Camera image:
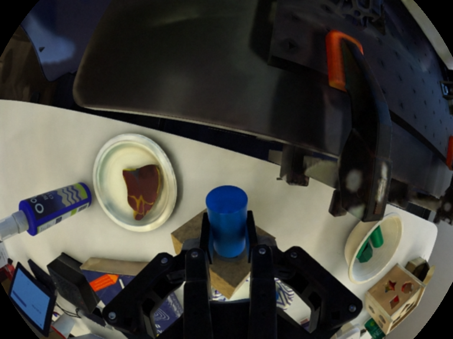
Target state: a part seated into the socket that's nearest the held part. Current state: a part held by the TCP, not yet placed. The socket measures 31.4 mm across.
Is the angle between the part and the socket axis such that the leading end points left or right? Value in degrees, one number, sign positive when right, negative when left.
9

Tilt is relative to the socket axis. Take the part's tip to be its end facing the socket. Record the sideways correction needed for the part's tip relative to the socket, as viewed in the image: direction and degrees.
Left, 9°

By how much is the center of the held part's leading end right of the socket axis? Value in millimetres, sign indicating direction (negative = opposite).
0

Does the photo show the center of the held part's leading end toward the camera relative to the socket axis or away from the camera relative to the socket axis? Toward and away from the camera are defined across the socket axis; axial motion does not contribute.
toward

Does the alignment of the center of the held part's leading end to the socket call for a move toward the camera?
no

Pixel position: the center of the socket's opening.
[229, 244]

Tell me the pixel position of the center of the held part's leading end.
[229, 244]

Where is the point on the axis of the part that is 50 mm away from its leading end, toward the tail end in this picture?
[226, 208]

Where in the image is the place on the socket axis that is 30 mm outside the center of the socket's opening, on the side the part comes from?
[233, 227]

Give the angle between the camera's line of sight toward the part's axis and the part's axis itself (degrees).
32 deg

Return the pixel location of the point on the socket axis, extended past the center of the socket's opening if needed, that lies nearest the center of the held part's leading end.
[230, 239]

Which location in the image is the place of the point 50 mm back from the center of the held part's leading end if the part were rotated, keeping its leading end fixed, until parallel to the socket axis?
[237, 208]

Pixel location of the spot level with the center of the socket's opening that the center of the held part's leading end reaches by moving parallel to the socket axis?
[228, 249]
